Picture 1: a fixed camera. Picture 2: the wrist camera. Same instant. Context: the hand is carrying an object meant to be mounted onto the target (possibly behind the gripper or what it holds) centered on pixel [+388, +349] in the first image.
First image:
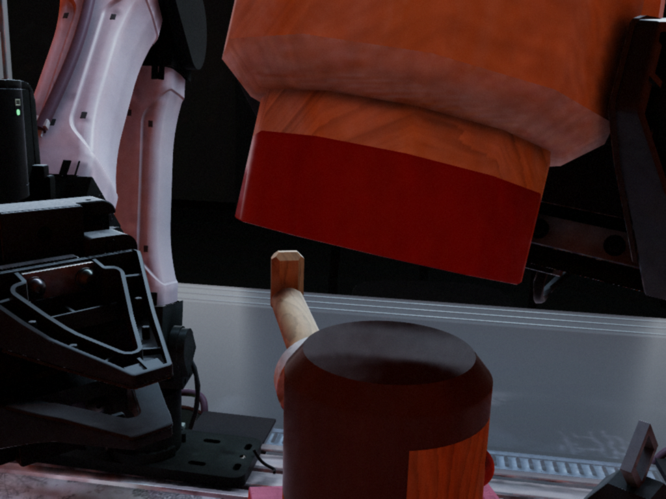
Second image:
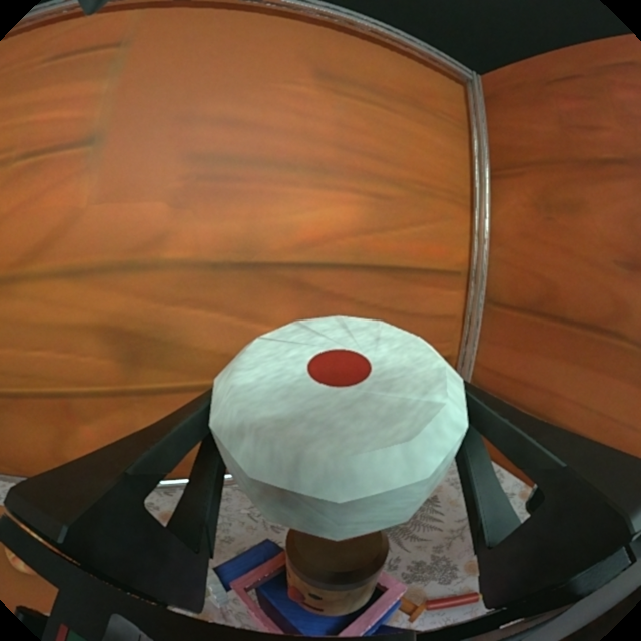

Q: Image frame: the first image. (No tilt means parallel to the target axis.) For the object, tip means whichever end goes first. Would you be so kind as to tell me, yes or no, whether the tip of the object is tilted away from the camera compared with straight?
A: No
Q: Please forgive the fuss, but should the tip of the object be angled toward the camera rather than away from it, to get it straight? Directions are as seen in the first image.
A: No
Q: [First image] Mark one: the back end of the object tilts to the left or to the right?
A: right
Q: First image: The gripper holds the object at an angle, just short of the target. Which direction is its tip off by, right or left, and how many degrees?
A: Left, 10.2 degrees
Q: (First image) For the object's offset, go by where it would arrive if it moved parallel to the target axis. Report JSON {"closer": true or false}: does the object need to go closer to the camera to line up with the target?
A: {"closer": false}
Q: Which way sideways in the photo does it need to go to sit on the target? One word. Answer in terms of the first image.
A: right
